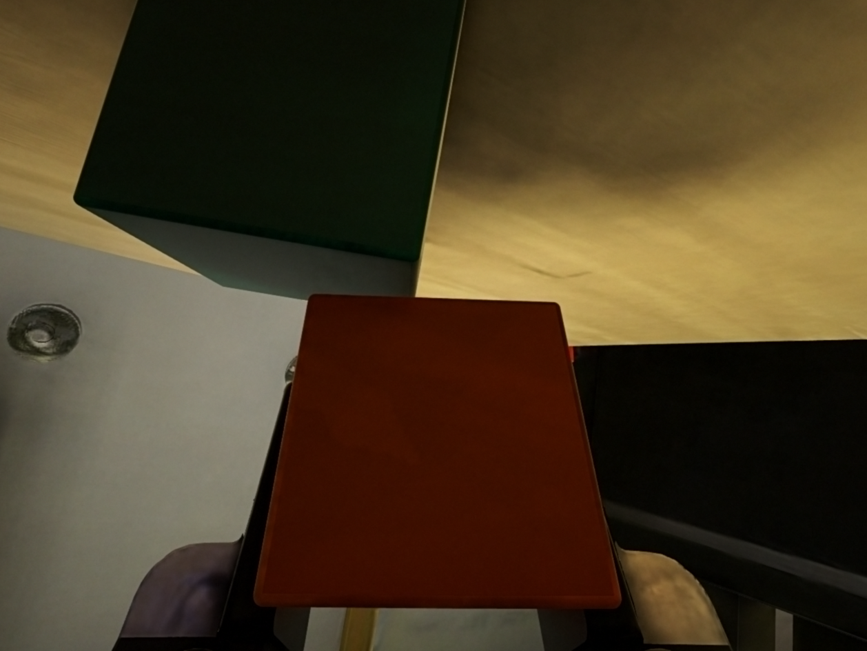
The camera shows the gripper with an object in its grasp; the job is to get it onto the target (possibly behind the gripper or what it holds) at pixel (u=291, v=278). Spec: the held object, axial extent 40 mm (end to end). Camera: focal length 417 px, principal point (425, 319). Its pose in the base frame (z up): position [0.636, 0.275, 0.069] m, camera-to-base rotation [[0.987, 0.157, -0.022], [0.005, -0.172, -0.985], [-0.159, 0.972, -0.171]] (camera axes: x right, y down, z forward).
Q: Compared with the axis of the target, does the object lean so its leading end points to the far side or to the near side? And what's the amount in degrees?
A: 24.7° to the far side
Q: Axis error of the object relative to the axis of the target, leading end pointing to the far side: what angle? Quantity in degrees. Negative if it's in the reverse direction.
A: 24.7
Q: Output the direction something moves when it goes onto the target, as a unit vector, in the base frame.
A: [0.00, 0.00, -1.00]
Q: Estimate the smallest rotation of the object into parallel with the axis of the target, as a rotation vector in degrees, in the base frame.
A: [24, -8, 0]
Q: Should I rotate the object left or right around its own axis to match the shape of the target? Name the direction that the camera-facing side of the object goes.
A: Right
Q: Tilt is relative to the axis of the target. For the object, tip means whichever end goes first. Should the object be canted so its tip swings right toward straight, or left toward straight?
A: Right
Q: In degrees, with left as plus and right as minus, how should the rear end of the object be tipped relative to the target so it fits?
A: +3.6°
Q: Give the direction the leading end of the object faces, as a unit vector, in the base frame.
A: [-0.14, -0.40, -0.91]
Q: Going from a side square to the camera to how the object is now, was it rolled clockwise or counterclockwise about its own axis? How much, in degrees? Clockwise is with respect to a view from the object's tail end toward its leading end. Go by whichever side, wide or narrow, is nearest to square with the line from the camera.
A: 3.2° clockwise
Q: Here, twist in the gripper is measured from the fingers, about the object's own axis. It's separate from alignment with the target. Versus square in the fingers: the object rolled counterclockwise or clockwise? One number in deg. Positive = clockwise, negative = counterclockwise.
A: 0.4
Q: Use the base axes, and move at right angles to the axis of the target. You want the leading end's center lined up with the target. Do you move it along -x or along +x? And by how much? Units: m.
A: 0.030 m -x
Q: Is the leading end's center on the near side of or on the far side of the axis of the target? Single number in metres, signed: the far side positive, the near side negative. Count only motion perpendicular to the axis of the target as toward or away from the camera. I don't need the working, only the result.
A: -0.006
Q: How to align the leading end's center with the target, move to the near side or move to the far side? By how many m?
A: 0.006 m to the far side
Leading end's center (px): (428, 355)
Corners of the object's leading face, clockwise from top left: (307, 290), (561, 299), (507, 397), (338, 393)
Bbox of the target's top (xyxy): [64, 200, 419, 319]
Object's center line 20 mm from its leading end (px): (428, 461)
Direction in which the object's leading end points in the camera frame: [0.01, -0.84, 0.55]
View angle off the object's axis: 61.5°
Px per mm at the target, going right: 5.2
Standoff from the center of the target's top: 0.011 m
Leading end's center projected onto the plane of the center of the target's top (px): (437, 300)
